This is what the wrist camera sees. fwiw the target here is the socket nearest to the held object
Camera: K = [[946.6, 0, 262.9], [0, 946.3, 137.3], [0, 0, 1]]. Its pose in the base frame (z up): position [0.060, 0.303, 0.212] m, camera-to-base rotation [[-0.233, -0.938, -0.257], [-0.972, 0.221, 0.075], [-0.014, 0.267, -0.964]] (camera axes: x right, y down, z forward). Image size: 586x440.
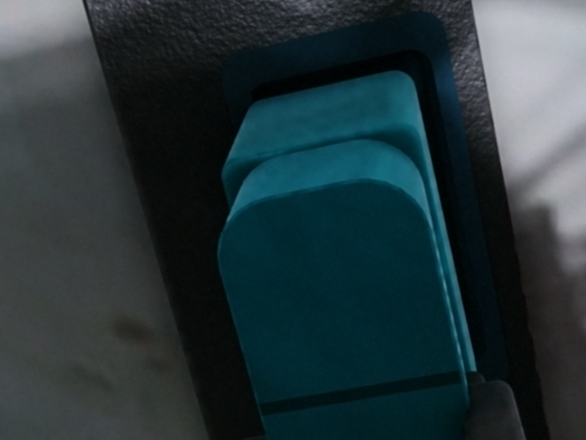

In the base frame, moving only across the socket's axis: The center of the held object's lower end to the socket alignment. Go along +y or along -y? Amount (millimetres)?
-y, 2.2 mm
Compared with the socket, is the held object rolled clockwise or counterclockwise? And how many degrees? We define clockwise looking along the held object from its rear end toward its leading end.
counterclockwise, 1°
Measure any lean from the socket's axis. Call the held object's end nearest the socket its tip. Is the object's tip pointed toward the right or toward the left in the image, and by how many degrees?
Toward the right, 5°
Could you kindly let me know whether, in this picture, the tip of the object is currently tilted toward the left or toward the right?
The tip is tilted toward the right.
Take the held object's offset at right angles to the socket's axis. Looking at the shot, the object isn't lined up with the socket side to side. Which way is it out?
Left
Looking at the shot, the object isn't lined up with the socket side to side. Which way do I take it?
Right
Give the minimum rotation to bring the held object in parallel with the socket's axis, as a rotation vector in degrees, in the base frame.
[5, -1, 0]
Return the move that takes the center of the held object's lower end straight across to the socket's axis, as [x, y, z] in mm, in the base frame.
[0.3, -2.2, 0.0]
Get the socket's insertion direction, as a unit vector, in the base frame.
[0.00, 0.00, -1.00]
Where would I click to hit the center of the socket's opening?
(371, 229)
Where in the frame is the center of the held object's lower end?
(362, 241)
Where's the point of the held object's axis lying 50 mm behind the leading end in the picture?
(359, 369)
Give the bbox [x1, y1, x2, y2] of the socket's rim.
[242, 45, 489, 395]
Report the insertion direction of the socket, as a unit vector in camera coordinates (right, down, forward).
[0.01, -0.27, 0.96]
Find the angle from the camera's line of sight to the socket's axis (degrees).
22°
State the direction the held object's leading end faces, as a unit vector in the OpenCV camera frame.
[0.11, -0.27, 0.96]
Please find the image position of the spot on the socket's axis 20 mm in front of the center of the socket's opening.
(381, 269)
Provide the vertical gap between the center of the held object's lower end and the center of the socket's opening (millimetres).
4.6 mm
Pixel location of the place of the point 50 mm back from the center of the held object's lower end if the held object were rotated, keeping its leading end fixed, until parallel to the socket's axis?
(392, 370)
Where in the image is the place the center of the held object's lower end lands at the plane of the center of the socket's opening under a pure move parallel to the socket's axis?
(360, 233)
